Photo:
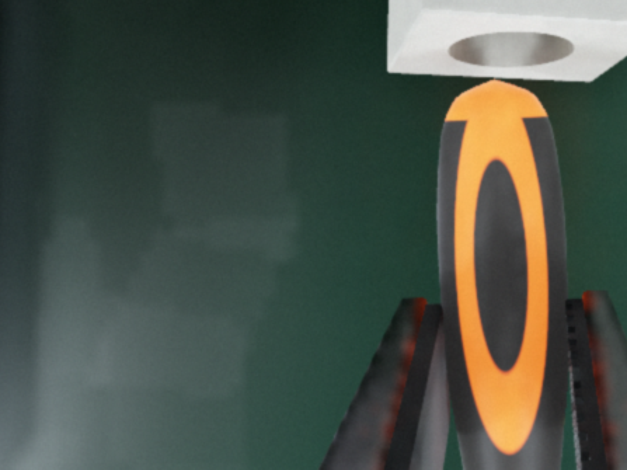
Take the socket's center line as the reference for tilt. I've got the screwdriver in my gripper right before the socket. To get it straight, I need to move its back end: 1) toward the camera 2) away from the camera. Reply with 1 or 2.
1
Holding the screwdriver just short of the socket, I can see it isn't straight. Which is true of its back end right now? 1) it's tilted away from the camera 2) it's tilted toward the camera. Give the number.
1
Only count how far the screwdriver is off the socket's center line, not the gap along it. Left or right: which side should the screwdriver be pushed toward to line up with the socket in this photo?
right
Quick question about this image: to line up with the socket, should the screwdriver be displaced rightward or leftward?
It should be displaced rightward.
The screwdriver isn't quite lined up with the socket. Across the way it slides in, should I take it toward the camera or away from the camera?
away
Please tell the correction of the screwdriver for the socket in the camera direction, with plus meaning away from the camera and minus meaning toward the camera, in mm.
+3 mm
